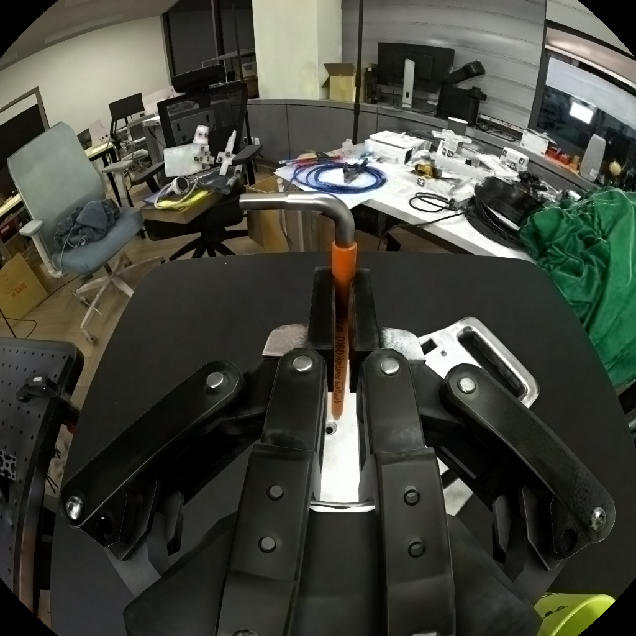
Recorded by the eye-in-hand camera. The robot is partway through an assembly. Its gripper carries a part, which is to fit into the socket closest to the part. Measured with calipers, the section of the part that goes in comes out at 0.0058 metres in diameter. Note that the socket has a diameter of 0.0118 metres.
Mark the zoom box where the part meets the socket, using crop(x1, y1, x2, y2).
crop(280, 370, 380, 470)
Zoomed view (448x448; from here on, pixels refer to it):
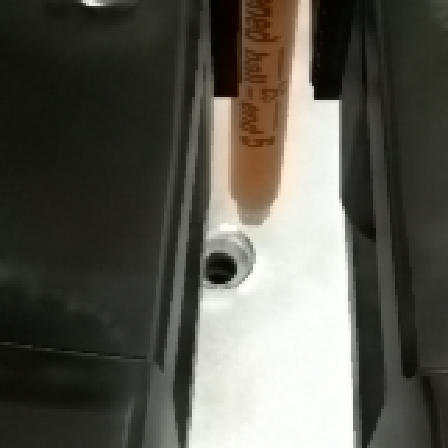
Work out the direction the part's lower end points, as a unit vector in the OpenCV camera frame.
[0.04, 0.66, 0.75]
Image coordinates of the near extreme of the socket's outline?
x=217, y=287
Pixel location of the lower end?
x=252, y=214
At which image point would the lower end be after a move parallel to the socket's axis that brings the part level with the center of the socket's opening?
x=245, y=281
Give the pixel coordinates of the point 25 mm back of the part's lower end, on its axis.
x=256, y=150
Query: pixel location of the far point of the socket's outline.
x=222, y=227
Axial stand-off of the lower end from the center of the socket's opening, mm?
35 mm
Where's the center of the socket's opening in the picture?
x=219, y=257
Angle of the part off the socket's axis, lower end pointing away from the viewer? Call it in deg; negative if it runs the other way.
-1
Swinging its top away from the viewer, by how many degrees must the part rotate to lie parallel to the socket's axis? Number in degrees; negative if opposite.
-1
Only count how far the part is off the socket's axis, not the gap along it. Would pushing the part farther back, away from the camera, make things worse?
No
